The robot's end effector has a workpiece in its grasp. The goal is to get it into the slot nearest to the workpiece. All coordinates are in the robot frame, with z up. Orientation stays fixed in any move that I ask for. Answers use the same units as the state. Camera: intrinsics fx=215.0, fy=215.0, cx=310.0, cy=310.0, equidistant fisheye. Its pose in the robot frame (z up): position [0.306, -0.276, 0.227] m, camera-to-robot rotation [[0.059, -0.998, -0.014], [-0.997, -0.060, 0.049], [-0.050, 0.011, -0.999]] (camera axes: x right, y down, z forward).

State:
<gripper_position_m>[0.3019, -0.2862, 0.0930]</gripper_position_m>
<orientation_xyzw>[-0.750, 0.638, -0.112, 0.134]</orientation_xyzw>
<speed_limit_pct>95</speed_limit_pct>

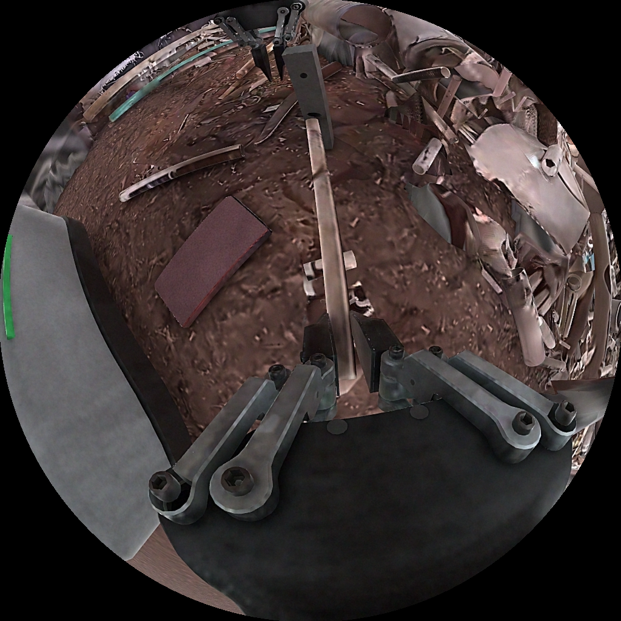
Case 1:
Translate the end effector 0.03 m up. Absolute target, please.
[0.3019, -0.2862, 0.1230]
